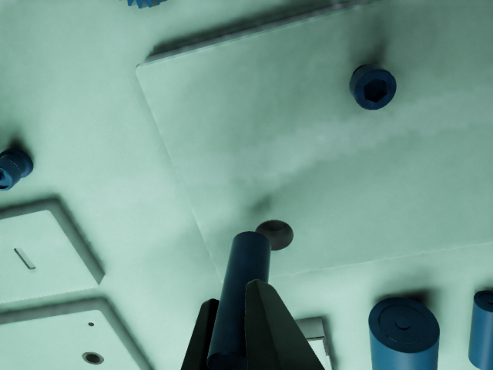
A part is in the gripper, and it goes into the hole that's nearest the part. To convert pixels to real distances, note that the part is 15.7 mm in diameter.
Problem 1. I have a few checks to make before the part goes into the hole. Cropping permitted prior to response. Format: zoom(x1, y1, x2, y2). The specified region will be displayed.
zoom(70, 100, 340, 370)
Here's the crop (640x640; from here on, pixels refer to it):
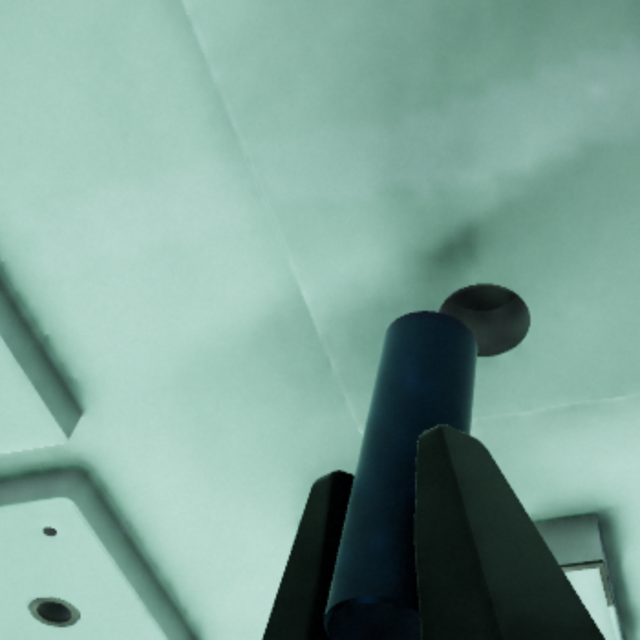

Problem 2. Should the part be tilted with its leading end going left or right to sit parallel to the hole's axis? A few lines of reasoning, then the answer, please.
Leading end at (430, 343)
30 mm back along its center line: (407, 499)
If it were straight, that would be at (425, 488)
The difference has a component of 17.8 px left
At about 7.27 px/mm, that's 17.8 / 7.27 = 2.4 mm
Its rear end leans asin(2.4 / 30) = 5° that way, so its leading end points right
So: left

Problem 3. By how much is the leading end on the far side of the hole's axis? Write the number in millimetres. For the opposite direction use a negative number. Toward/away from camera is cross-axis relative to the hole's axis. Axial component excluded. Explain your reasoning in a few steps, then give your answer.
Leading end at (430, 343), hole at (483, 321)
Gap along the axis ≈ 12.6 mm
Pushed straight in, it lands at (432, 297)
Its miss has a component of 23.8 px to the near side
Scale that way ≈ 4.36 px/mm
Offset = 23.8 / 4.36 = 5.5 mm
So: -5.5
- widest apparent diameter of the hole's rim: 93 px
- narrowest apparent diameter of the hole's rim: 72 px
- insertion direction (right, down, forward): [0.04, -0.51, 0.86]
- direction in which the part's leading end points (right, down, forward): [0.12, -0.58, 0.81]
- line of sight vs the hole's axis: 39°
